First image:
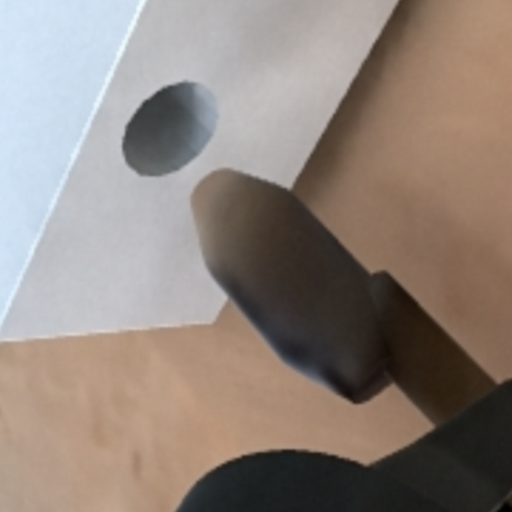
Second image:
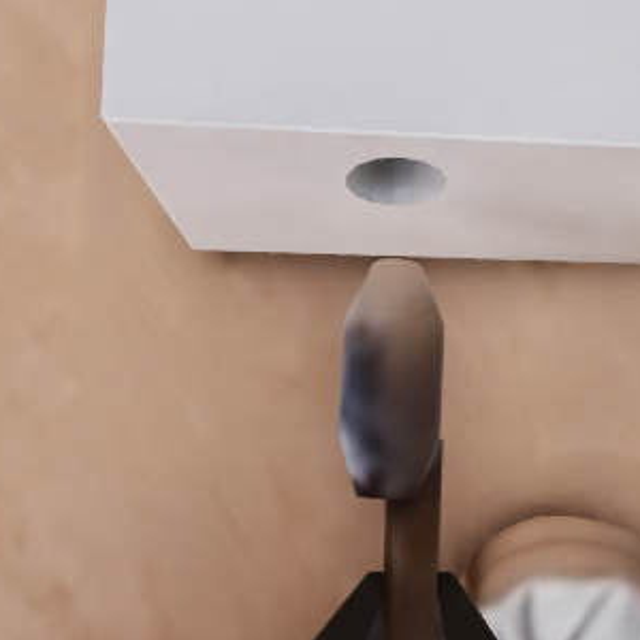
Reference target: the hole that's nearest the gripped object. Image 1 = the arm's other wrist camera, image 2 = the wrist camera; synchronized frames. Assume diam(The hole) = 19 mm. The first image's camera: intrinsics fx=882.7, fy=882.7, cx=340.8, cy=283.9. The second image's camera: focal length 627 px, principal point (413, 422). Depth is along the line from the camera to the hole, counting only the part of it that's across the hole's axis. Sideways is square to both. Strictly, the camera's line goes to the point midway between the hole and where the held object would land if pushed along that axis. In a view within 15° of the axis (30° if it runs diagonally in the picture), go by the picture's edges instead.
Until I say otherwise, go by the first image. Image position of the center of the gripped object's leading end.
(213, 190)

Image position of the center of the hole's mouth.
(171, 130)

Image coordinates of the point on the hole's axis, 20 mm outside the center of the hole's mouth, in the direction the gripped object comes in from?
(239, 200)

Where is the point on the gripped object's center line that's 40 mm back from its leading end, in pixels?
(378, 368)

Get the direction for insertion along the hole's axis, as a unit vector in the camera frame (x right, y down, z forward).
[-0.63, -0.64, 0.45]

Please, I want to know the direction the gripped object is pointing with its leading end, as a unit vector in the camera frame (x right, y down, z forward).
[-0.63, -0.66, 0.42]

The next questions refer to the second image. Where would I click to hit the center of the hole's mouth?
(396, 183)

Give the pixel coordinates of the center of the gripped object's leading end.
(396, 266)

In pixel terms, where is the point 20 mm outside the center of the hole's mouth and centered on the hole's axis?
(396, 287)

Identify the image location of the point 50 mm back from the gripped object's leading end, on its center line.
(387, 548)

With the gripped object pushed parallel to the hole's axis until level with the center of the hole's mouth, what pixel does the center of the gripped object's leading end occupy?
(396, 173)

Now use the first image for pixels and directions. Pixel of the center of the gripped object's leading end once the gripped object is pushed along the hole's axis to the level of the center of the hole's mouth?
(154, 129)

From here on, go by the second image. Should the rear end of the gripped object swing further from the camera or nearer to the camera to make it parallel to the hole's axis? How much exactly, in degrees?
nearer, 2°

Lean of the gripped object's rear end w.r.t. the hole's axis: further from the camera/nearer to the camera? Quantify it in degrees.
further, 2°

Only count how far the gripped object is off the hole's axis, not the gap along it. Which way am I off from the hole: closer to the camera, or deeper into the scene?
Closer to the camera.

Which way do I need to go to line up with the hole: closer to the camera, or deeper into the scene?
Deeper into the scene.

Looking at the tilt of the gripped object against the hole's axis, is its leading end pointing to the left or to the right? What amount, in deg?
right, 2°

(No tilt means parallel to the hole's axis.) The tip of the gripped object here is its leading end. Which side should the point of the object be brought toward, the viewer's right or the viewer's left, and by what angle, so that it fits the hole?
The viewer's left, 2°
